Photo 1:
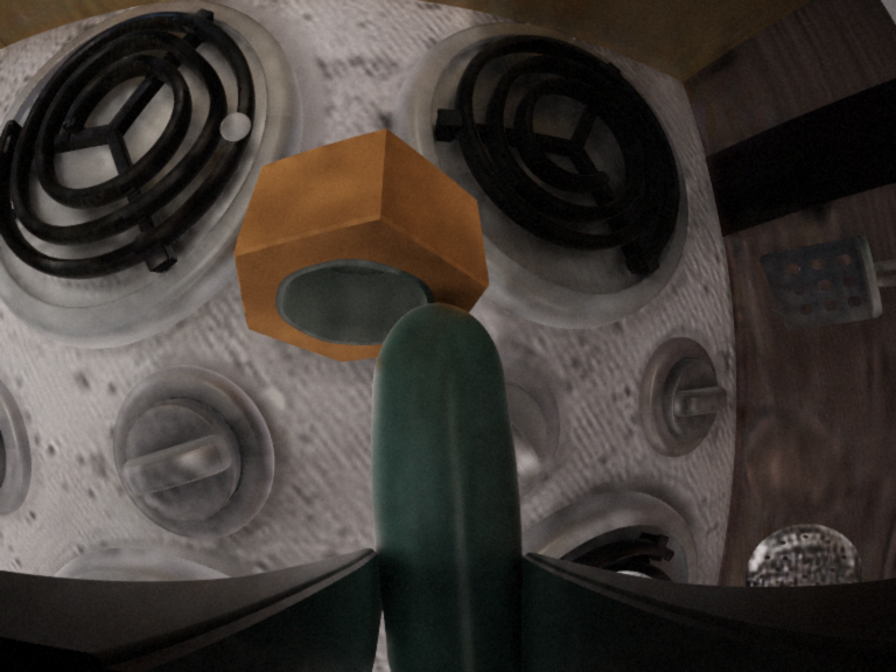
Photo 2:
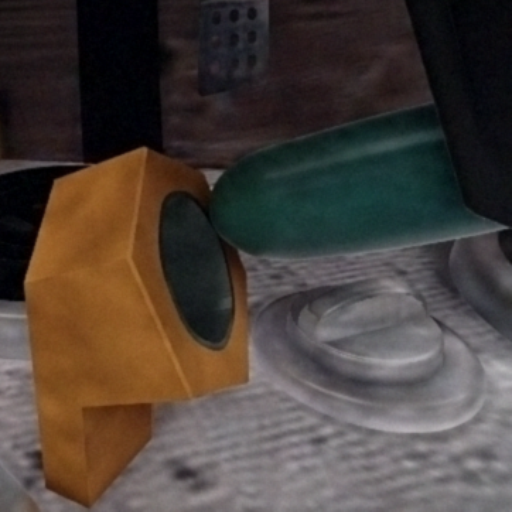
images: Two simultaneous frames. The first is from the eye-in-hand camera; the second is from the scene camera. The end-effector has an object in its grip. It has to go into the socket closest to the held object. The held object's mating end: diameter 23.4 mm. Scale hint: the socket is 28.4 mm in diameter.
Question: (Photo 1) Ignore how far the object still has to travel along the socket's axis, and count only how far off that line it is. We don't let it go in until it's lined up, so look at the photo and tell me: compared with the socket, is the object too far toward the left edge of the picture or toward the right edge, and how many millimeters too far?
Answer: Toward the right edge, 15.2 mm
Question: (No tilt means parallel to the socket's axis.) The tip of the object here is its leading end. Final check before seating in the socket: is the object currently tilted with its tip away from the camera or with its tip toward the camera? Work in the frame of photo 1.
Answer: It is tilted with its tip 3° toward the camera.
